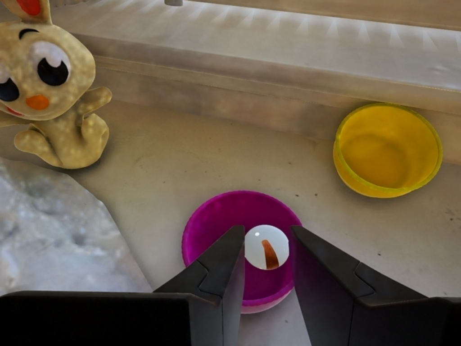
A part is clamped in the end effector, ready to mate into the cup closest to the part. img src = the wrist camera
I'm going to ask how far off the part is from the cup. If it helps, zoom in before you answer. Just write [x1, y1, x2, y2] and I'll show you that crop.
[140, 86, 400, 346]
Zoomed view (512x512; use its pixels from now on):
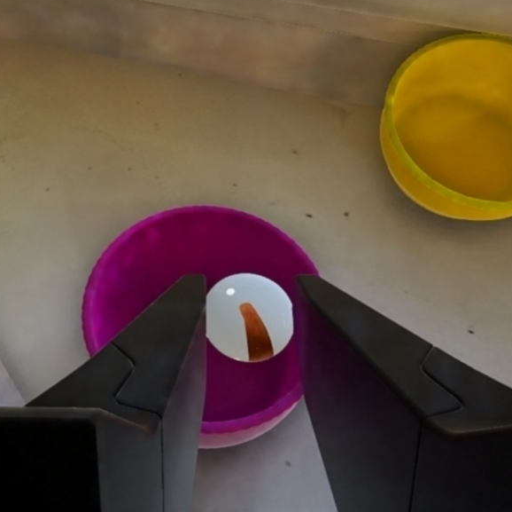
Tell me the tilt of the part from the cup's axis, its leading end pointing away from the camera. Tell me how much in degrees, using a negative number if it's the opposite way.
+0.4
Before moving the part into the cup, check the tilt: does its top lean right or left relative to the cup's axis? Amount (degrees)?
2.1° left
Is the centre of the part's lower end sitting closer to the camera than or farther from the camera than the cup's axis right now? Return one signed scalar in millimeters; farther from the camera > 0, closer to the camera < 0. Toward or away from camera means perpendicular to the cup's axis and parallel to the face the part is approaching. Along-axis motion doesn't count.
-12.7
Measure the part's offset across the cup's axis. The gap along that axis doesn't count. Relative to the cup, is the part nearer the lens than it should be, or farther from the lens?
Nearer
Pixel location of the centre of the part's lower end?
(247, 322)
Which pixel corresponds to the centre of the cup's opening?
(206, 301)
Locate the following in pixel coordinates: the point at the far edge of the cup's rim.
(220, 211)
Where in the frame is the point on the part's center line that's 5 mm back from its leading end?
(248, 310)
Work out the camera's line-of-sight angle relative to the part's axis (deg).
27.2
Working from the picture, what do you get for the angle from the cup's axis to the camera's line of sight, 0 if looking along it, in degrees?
29.1
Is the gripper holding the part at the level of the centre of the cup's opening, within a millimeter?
No
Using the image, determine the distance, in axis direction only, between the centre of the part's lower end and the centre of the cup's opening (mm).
17.2
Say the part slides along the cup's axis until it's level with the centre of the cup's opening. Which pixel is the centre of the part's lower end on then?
(239, 359)
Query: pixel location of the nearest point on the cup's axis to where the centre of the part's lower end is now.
(209, 261)
